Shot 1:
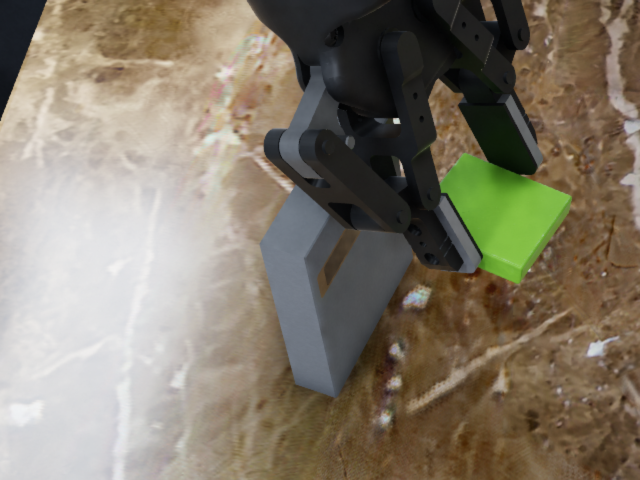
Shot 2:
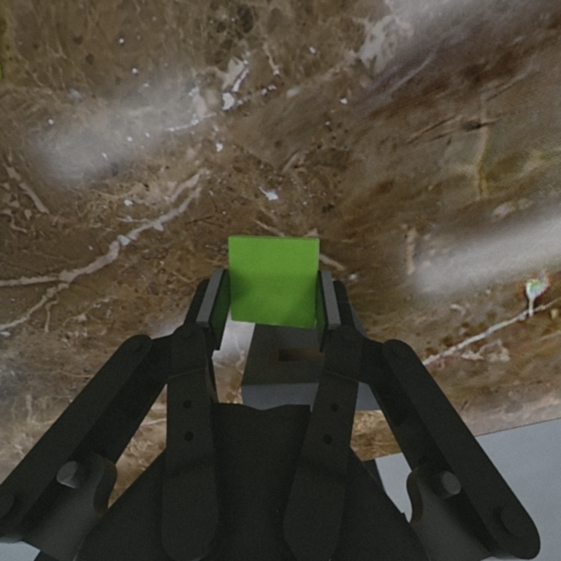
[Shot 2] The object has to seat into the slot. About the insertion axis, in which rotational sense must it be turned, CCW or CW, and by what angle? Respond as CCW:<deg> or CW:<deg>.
CCW:10.5

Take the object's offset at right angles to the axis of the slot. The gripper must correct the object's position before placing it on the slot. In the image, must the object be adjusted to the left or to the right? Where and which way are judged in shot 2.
To the right

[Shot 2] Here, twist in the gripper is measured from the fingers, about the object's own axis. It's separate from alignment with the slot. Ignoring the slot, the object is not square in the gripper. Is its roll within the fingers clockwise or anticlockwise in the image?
Clockwise

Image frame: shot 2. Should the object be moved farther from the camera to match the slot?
Yes

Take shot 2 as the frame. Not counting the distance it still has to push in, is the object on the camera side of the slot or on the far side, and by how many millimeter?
On the camera side, 3.3 mm.

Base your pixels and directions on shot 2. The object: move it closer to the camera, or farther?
Farther

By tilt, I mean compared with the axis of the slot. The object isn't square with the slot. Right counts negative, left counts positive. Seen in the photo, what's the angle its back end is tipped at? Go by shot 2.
-4.0°

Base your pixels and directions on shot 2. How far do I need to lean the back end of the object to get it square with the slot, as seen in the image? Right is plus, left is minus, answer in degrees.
-4.0°

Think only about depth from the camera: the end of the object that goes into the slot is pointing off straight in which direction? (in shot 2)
Toward the camera

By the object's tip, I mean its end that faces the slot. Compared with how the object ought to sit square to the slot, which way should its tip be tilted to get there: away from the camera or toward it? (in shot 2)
Away from the camera

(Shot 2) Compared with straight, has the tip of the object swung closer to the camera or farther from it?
closer
